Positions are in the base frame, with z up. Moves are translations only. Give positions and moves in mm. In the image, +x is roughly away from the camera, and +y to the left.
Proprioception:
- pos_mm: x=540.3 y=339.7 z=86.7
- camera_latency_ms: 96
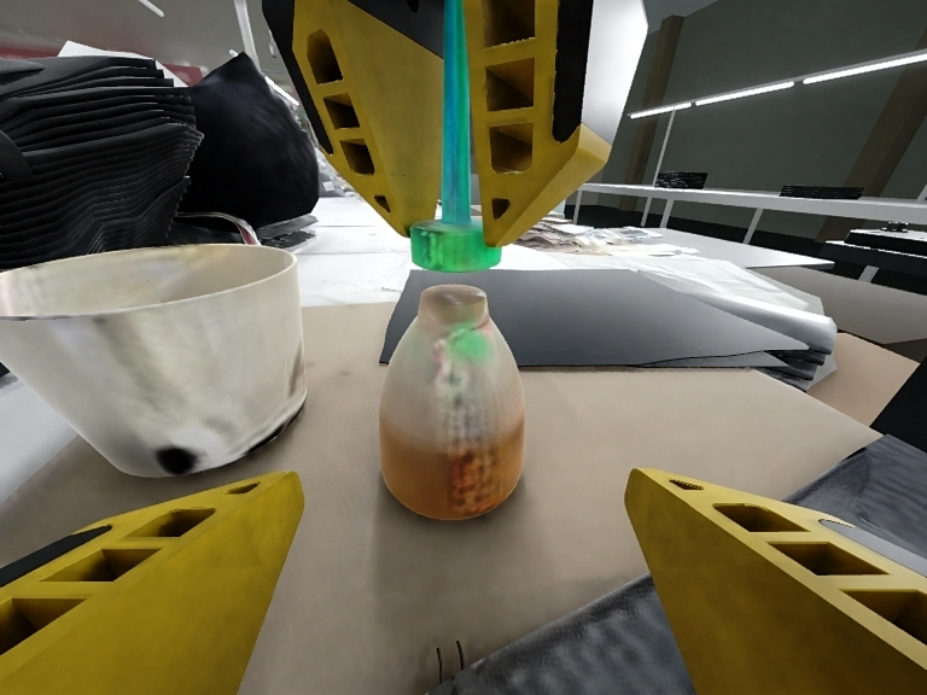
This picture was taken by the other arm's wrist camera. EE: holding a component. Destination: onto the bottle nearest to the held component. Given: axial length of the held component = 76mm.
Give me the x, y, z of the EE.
x=540.3 y=339.7 z=86.7
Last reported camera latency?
96 ms
